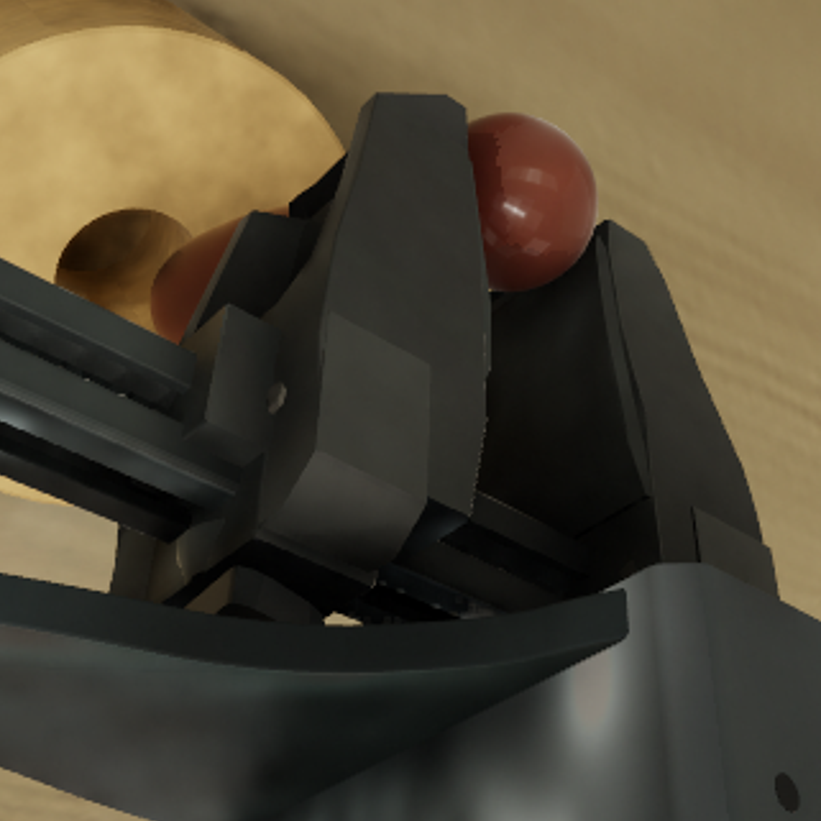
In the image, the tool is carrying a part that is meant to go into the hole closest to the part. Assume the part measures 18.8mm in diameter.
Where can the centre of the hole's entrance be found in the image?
(131, 279)
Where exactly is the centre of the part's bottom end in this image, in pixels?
(203, 307)
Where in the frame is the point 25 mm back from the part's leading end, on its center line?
(303, 272)
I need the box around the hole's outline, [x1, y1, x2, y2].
[54, 208, 204, 348]
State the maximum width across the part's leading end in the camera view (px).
123 px
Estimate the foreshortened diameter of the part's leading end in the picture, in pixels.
108 px
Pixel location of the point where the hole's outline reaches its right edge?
(204, 268)
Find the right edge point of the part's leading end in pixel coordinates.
(255, 300)
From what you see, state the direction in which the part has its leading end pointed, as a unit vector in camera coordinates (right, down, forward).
[-0.64, 0.21, 0.74]
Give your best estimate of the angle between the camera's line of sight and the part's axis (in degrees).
30 degrees
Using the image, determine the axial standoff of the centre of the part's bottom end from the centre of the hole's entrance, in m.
0.0064 m
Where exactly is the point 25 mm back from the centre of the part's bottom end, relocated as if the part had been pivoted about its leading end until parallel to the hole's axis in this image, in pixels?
(256, 379)
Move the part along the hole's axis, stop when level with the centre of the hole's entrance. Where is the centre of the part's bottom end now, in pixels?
(191, 291)
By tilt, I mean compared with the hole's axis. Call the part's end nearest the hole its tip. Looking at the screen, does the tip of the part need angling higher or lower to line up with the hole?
Higher
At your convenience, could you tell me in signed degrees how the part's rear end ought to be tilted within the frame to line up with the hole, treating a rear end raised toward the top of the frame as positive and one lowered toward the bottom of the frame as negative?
-26°
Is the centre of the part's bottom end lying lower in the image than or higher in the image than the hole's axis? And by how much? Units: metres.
lower, 0.0031 m
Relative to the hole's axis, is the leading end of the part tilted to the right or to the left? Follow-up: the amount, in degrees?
left, 18 degrees
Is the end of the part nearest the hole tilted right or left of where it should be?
left
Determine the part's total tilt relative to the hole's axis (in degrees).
33 degrees
